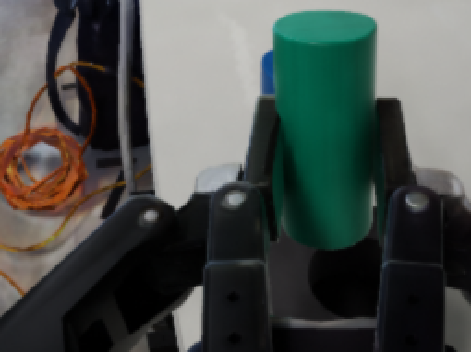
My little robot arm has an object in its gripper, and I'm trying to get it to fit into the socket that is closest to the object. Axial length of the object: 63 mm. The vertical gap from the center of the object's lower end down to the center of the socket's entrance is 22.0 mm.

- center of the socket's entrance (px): (359, 275)
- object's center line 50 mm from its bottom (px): (326, 70)
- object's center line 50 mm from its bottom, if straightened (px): (344, 106)
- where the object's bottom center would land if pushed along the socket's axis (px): (322, 258)
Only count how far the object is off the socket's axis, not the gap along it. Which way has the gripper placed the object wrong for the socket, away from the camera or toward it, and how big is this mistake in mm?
Away from the camera, 4.0 mm.
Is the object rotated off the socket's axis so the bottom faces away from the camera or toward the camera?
toward
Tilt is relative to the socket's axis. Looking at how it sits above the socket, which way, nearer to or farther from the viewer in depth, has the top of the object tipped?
Away from the viewer
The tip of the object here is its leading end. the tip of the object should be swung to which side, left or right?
left
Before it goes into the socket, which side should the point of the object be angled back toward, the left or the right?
It should be angled back toward the left.
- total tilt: 19.5 degrees
